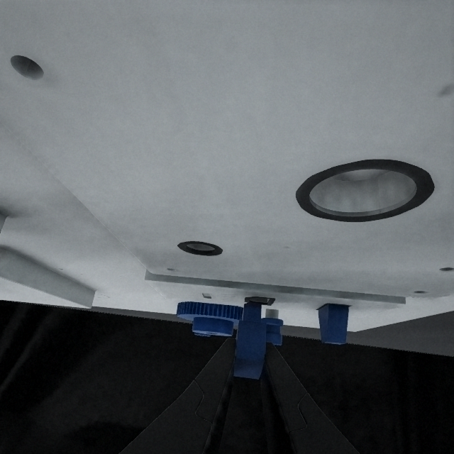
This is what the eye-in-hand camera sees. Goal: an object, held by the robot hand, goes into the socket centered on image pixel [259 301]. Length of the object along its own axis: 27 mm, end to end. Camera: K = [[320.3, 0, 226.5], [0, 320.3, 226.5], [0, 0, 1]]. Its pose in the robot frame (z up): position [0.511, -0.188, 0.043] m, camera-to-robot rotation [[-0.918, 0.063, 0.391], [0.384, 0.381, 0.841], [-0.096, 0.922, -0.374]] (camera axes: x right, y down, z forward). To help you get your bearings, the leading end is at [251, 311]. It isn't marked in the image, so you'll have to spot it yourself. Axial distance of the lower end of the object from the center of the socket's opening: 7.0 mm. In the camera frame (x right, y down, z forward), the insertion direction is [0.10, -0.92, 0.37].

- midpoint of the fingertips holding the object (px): [251, 345]
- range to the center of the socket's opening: 17.1 cm
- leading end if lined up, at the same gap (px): [258, 314]
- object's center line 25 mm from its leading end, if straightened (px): [247, 368]
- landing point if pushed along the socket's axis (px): [252, 296]
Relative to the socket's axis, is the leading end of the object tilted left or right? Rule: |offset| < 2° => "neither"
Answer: neither
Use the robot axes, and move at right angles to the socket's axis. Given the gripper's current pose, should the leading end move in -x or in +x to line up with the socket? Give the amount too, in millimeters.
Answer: -x, 0.1 mm
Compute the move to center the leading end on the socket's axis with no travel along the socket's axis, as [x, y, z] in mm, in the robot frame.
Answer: [-0.1, 11.1, 0.0]
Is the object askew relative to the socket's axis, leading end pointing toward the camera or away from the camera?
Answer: away
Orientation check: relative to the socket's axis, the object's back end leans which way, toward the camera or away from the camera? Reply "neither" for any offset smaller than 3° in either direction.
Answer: toward
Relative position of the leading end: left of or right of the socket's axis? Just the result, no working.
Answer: left
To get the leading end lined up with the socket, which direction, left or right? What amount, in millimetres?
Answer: right, 3.7 mm
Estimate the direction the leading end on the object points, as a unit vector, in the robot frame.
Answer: [0.13, 0.34, -0.93]
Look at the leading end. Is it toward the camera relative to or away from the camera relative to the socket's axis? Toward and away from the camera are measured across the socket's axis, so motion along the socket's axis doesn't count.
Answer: toward
